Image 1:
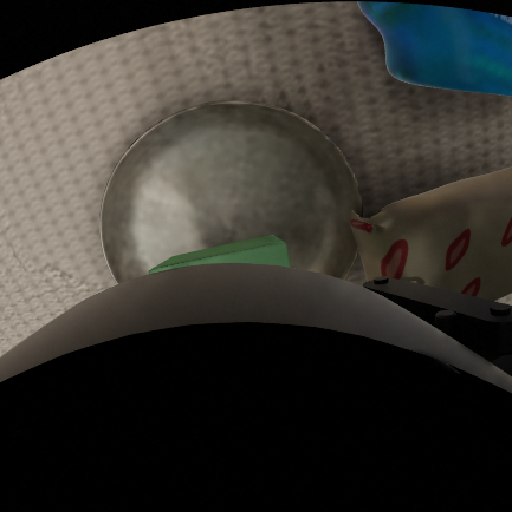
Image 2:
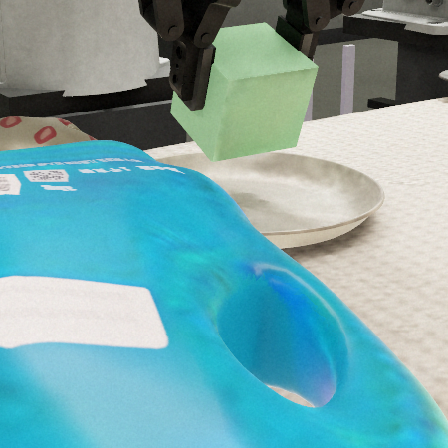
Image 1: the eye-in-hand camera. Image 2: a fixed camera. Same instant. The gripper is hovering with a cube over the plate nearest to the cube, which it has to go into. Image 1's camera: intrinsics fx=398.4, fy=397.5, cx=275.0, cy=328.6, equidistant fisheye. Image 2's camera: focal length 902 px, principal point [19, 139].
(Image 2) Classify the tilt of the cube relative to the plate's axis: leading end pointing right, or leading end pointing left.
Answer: left

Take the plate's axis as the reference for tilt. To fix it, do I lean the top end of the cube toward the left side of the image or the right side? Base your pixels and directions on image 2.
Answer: Left side

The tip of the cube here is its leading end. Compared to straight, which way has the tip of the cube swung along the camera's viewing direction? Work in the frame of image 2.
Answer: Away from the camera

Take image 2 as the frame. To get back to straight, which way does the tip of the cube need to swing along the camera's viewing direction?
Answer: Toward the camera

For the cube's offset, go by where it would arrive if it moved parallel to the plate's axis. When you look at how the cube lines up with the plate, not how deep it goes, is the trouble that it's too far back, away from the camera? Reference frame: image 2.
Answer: Yes

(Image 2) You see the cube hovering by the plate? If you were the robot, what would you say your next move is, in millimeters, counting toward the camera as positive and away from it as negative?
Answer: +18.2 mm
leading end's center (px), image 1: [232, 294]
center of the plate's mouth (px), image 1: [232, 237]
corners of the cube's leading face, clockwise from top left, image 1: [170, 255], [274, 234], [291, 332], [193, 352]
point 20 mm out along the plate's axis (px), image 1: [234, 254]
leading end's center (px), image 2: [231, 130]
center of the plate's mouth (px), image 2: [241, 185]
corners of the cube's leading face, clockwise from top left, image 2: [169, 112], [250, 100], [297, 148], [211, 163]
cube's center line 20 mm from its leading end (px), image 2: [237, 98]
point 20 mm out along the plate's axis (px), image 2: [241, 148]
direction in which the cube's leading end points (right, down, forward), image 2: [-0.03, 0.83, 0.56]
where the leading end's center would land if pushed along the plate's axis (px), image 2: [231, 175]
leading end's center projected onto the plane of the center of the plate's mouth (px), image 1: [230, 269]
